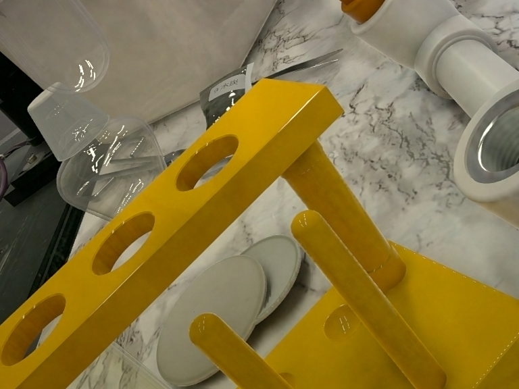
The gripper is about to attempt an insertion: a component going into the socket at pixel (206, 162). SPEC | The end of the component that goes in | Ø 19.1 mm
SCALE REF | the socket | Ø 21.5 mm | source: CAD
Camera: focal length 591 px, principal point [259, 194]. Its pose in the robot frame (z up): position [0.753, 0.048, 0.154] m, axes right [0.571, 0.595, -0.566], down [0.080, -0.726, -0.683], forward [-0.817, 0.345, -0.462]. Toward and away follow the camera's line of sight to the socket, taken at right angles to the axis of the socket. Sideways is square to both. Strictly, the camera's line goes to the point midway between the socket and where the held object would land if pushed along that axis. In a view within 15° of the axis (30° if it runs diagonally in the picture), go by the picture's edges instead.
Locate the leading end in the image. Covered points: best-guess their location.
[94, 87]
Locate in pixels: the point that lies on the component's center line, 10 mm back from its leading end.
[66, 52]
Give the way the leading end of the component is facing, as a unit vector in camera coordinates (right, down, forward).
[0.57, 0.75, 0.33]
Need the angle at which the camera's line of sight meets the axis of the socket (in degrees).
68
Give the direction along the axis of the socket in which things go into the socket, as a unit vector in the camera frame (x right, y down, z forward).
[0.57, 0.68, 0.46]
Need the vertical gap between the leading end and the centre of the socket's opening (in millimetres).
37.0
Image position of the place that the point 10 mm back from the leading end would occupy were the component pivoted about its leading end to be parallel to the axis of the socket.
[64, 53]
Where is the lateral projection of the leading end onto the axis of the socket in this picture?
[117, 58]
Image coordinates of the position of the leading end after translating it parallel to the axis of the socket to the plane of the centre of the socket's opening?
[191, 193]
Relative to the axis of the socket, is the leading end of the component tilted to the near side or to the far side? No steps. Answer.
near side
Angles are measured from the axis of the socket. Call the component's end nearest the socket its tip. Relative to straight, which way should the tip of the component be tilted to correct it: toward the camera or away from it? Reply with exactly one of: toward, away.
away
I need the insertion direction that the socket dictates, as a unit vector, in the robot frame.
[0.00, 0.00, -1.00]
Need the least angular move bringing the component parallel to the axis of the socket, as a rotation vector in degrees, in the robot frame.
[5, 7, 0]
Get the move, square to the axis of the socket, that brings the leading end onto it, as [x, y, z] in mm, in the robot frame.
[-6.7, 11.5, 0.0]
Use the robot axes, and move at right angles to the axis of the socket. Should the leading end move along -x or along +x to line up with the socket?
-x
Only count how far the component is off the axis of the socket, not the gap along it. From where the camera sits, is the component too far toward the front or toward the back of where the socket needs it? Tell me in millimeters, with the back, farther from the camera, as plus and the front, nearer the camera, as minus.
-10.1 mm
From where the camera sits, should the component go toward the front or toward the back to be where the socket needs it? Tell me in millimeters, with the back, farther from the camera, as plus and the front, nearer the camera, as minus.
+10.1 mm
